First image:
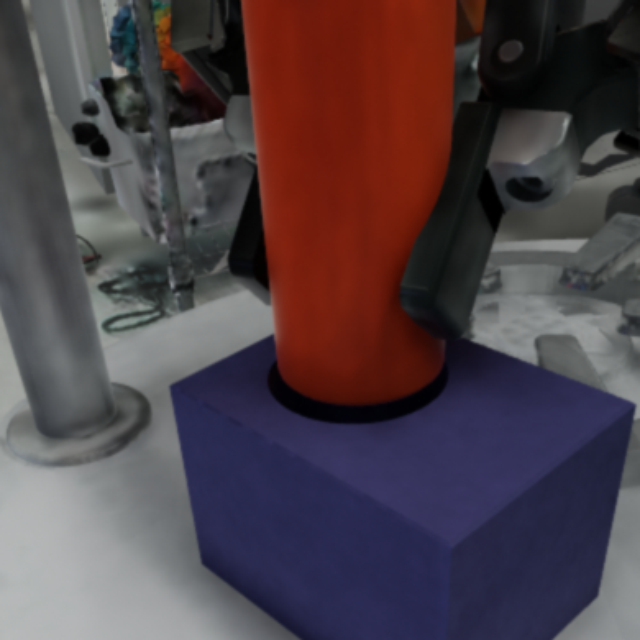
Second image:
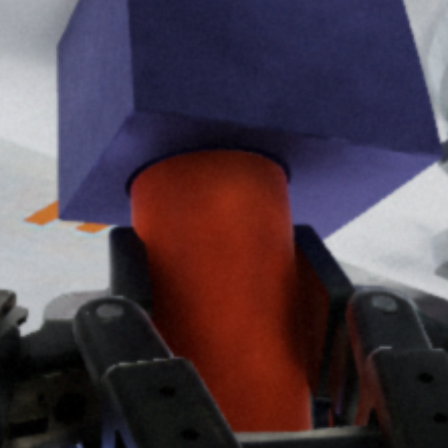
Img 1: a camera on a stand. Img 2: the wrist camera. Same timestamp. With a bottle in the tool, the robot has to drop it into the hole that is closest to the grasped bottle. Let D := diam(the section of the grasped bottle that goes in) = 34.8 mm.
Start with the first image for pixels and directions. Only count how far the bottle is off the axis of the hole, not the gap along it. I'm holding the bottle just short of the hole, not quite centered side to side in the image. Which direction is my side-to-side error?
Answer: Rightward.
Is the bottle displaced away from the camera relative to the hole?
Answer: Yes
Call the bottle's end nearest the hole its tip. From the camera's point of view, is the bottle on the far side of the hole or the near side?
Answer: The far side
